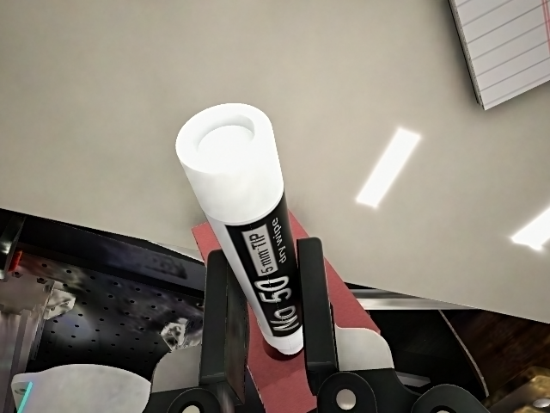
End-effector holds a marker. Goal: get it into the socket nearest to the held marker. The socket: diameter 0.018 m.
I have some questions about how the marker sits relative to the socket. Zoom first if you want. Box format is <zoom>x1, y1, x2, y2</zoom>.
<zoom>200, 143, 470, 413</zoom>
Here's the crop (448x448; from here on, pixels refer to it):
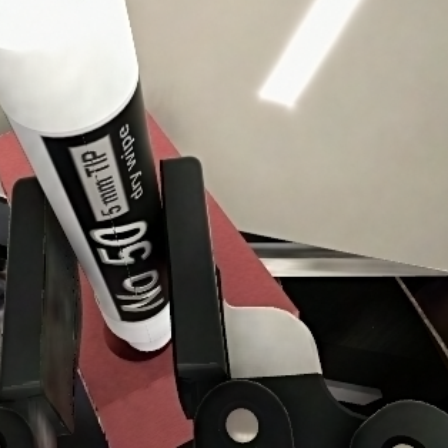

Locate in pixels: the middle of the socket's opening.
[139, 327]

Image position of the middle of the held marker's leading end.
[148, 324]

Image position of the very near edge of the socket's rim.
[147, 360]

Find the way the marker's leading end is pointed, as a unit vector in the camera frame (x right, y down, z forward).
[0.14, 0.61, 0.78]

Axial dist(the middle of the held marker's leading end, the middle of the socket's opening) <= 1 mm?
no

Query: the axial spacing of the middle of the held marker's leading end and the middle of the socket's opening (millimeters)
11

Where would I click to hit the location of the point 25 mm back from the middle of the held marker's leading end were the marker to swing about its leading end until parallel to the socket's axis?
[132, 258]

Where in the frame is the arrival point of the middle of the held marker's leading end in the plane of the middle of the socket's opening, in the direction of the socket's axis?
[153, 348]

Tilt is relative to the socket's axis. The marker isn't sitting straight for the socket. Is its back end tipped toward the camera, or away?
Toward

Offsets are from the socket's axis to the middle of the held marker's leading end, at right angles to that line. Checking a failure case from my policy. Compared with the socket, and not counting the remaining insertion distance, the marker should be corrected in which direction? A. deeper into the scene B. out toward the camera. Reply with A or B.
A

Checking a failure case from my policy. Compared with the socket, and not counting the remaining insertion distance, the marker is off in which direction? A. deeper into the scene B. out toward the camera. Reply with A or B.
B

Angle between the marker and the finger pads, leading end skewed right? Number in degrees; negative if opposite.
1

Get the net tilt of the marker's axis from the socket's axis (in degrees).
12
